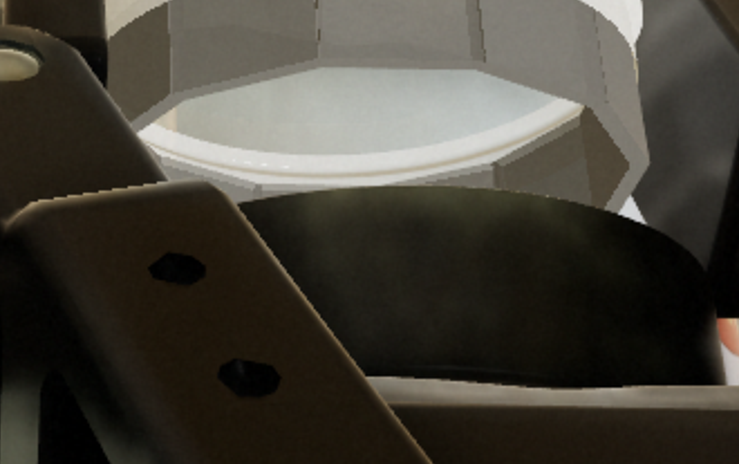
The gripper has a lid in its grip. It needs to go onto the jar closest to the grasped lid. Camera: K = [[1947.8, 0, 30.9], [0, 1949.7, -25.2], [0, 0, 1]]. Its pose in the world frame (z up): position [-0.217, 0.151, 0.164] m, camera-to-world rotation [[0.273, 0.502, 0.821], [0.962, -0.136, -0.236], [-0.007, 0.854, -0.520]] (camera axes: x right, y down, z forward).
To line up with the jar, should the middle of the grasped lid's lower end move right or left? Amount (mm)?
0.3 mm left
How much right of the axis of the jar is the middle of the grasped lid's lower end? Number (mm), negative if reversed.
0.3
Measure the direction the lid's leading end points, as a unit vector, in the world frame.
[-0.01, 0.01, -1.00]
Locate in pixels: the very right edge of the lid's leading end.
(711, 303)
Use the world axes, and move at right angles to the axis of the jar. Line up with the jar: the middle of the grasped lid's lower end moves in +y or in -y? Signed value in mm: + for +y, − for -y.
-0.1
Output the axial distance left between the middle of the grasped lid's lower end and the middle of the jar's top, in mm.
10.0
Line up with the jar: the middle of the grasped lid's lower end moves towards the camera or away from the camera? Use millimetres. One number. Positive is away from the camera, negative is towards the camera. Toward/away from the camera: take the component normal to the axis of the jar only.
-1.8
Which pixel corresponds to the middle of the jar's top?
(356, 192)
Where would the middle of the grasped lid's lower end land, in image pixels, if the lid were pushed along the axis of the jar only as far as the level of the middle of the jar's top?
(361, 202)
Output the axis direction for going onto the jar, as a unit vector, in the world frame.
[0.00, 0.00, -1.00]
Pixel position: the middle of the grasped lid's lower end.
(372, 320)
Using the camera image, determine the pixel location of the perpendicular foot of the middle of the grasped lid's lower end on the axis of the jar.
(367, 312)
